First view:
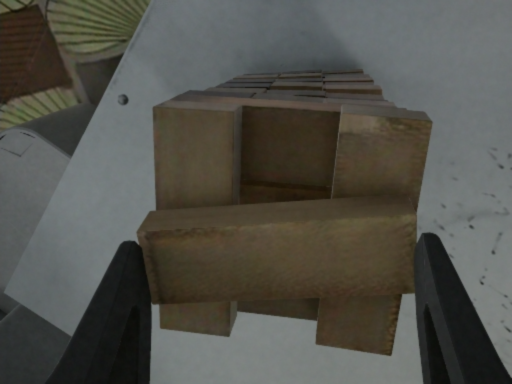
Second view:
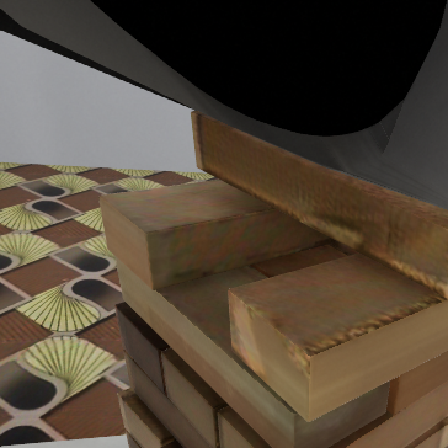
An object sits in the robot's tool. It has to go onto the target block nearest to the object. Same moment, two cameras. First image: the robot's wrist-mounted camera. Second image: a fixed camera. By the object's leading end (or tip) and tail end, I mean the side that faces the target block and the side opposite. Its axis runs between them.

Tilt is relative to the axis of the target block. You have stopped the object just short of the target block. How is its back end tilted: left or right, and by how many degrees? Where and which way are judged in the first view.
Right, 4°
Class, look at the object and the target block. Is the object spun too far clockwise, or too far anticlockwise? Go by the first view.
anticlockwise
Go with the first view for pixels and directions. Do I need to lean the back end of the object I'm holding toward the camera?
Yes.
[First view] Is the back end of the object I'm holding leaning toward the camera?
No.
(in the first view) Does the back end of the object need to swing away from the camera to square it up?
No
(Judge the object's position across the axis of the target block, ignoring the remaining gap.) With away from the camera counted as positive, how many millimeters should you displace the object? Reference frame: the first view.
1.5 mm
